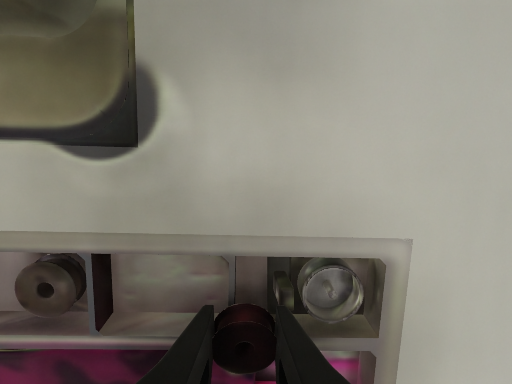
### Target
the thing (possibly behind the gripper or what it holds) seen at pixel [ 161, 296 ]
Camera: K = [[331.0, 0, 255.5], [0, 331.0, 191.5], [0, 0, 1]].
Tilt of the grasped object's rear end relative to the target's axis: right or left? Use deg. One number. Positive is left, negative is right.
-3

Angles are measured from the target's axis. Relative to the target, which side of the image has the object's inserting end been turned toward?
Left

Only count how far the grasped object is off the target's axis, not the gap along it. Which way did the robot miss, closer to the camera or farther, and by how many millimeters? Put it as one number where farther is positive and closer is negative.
+3.1 mm

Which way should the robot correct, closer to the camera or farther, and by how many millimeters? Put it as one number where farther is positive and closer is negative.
-3.1 mm

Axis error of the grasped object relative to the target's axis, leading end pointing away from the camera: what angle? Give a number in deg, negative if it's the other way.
-11

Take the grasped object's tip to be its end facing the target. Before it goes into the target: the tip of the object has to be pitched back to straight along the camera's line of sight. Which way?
Away from the lens

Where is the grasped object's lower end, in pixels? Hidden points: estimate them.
[244, 328]

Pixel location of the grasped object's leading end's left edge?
[213, 323]

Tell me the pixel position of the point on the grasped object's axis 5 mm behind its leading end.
[244, 340]

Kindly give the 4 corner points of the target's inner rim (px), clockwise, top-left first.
[90, 253], [229, 255], [228, 337], [95, 336]

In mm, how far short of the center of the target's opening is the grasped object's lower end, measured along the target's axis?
3.6 mm

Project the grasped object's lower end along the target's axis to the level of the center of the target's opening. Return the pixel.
[244, 322]

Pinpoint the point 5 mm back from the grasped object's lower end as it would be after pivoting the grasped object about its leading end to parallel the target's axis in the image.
[244, 337]
